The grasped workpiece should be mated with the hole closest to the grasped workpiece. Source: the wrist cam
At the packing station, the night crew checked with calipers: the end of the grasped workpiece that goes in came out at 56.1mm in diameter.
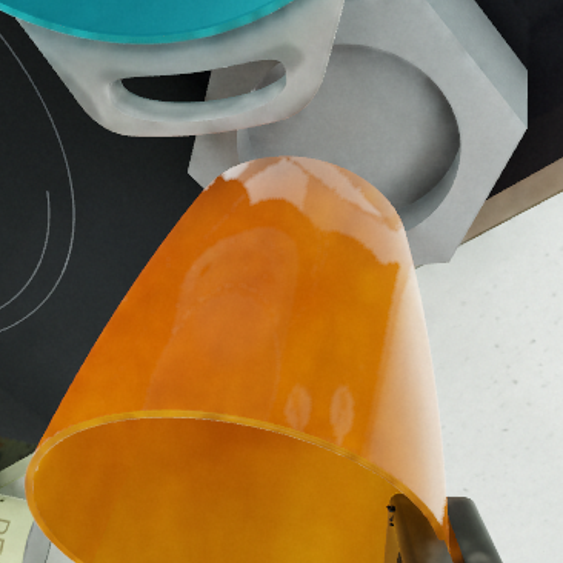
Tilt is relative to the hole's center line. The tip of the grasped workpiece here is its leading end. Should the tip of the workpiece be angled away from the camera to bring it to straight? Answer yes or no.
yes
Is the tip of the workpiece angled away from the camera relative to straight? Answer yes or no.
no
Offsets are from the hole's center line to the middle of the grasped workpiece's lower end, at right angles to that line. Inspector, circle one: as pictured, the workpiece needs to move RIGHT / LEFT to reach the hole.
Right
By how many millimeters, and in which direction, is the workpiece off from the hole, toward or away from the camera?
1.4 mm away from the camera
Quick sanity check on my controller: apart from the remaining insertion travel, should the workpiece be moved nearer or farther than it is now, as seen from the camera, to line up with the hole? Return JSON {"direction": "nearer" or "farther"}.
{"direction": "nearer"}
